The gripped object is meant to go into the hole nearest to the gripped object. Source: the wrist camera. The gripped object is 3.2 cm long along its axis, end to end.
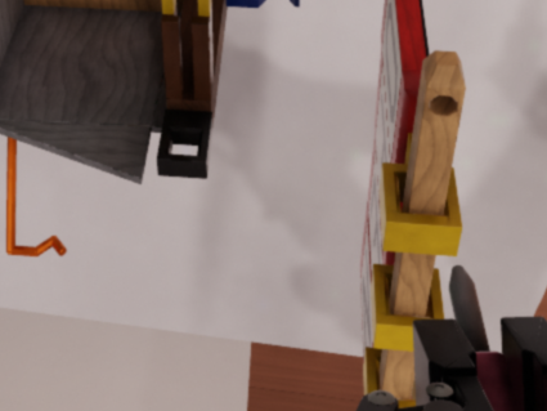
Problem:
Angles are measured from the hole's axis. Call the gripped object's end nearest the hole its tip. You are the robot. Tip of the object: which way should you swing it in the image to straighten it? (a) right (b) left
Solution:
a
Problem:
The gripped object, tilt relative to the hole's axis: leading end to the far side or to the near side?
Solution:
near side
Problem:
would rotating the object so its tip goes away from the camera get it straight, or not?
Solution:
yes
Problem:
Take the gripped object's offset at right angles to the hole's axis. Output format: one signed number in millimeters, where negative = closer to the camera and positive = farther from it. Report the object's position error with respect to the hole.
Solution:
9.3
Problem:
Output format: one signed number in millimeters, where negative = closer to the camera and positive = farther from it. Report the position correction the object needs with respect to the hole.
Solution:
-9.3
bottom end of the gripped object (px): (457, 266)
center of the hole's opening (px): (443, 105)
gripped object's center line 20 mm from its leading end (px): (479, 369)
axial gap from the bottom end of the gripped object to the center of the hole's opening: 35.3 mm
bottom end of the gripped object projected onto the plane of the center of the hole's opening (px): (439, 133)
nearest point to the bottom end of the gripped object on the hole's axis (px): (462, 238)
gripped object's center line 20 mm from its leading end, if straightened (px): (470, 361)
